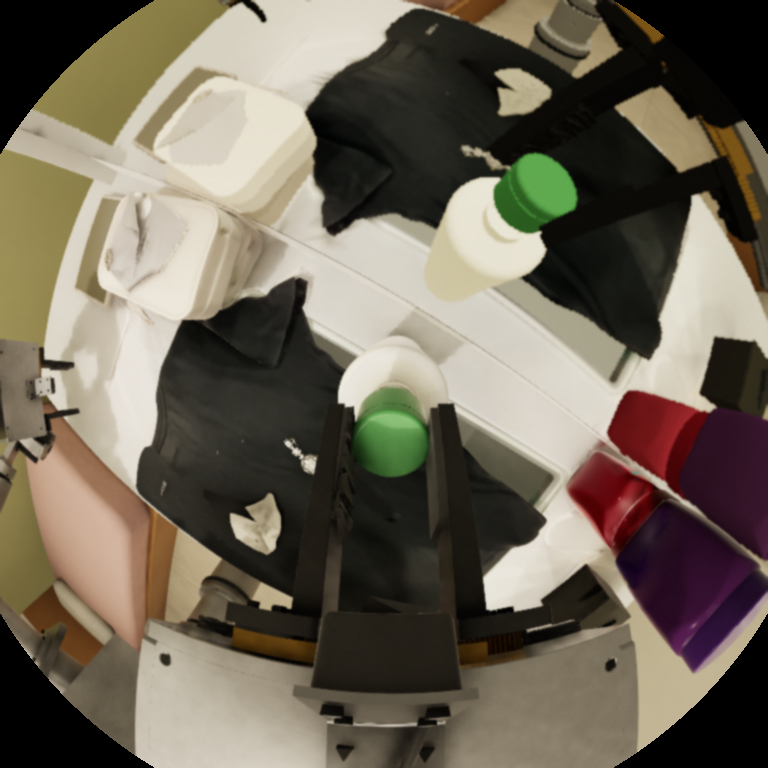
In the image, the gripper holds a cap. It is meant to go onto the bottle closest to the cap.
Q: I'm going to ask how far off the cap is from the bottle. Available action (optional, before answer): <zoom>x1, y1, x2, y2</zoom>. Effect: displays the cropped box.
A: <zoom>340, 360, 440, 460</zoom>
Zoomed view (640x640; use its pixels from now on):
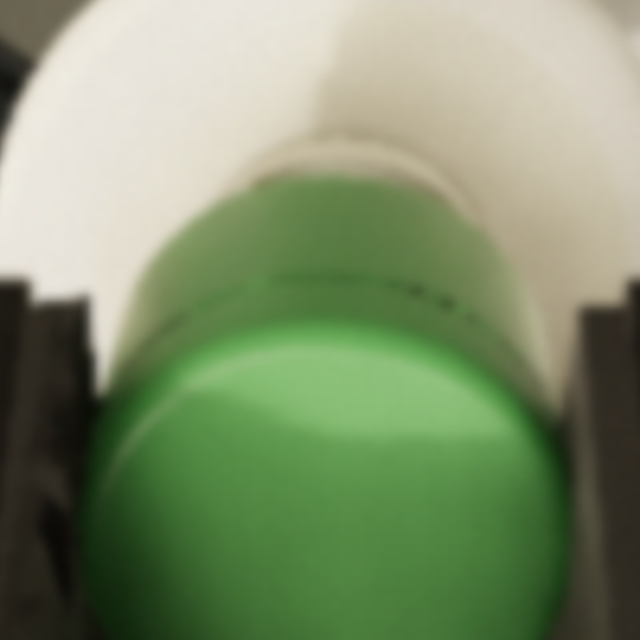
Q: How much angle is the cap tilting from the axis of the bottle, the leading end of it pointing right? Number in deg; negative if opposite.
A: -1
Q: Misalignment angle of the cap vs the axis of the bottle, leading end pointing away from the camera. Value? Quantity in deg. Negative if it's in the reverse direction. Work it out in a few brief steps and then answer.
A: If it were straight, the cap would be seen about 17° from end-on
It's seen about 27° from end-on
Its rear end leans 27 - 17 = 10° farther from the camera, so its leading end points closer to the camera
Final answer: -10
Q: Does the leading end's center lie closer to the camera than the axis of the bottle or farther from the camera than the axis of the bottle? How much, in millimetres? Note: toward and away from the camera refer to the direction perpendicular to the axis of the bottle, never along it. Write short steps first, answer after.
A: Leading end at (330, 374), bottle at (340, 310)
Gap along the axis ≈ 18.8 mm
Pushed straight on, it lands at (335, 308)
Its miss has a component of 1.8 px closer to the camera
Scale that way ≈ 11.62 px/mm
Offset = 1.8 / 11.62 = 0.2 mm
Final answer: closer, 0.2 mm
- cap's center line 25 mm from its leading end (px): (325, 555)
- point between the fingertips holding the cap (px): (326, 427)
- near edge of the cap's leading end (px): (344, 172)
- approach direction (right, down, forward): [0.04, -0.18, 0.98]
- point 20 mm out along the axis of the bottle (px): (335, 381)
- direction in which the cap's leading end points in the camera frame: [0.03, -0.35, 0.93]
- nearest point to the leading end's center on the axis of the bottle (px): (336, 376)
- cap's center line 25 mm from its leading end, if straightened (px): (322, 491)
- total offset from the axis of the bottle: 0.5 mm
